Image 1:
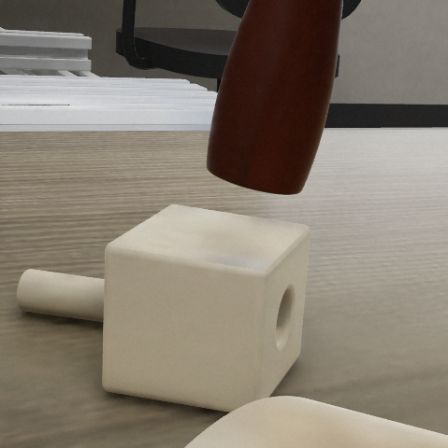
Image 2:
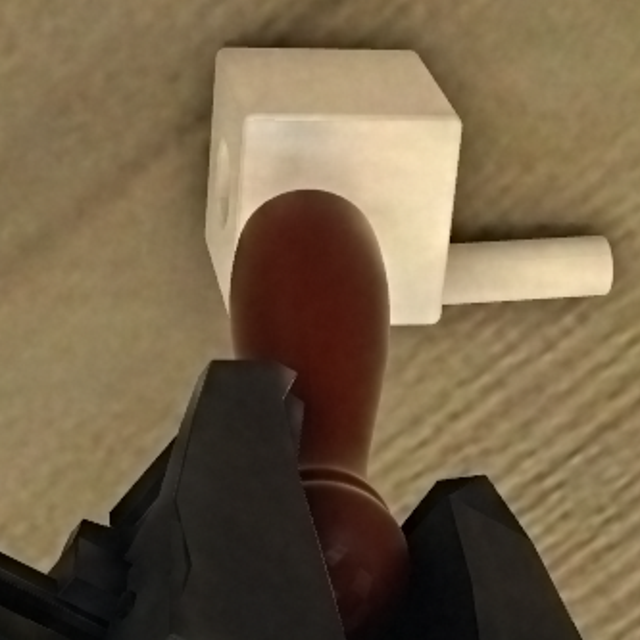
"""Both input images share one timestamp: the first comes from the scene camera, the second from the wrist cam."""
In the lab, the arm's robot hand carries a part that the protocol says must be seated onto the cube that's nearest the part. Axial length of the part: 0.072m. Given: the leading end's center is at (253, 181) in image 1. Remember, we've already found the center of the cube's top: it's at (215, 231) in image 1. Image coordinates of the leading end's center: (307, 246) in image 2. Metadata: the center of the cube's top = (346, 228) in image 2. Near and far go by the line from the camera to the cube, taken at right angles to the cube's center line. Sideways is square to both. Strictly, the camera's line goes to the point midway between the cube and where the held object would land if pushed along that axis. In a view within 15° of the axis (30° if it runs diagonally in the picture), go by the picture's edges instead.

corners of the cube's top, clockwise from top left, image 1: (103, 240), (170, 202), (312, 224), (267, 266)
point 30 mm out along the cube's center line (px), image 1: (224, 68)
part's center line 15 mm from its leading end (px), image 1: (274, 99)
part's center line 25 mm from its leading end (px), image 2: (311, 356)
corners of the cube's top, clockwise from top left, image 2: (245, 121), (465, 122), (441, 328), (230, 331)
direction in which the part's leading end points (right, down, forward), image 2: [-0.03, -0.48, 0.87]
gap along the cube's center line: 11 mm
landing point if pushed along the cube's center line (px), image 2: (292, 209)
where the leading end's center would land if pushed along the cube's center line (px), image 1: (249, 241)
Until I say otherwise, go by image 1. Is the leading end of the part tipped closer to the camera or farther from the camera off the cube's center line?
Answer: closer
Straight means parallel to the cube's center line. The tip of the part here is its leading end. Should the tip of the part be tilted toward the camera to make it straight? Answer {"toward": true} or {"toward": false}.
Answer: {"toward": false}
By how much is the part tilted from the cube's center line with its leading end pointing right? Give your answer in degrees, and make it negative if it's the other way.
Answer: -10
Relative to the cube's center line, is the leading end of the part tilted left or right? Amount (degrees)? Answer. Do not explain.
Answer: 10 degrees left
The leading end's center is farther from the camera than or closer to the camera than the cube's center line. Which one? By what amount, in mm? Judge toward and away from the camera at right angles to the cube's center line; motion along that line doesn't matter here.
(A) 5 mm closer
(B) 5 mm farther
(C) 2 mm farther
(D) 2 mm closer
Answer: A
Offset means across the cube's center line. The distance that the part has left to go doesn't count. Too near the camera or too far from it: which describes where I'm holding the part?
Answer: Too near the camera.
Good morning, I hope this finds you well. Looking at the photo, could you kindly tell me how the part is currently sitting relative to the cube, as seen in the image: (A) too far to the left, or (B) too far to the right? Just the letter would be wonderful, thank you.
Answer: B
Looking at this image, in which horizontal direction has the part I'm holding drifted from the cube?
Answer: To the right.
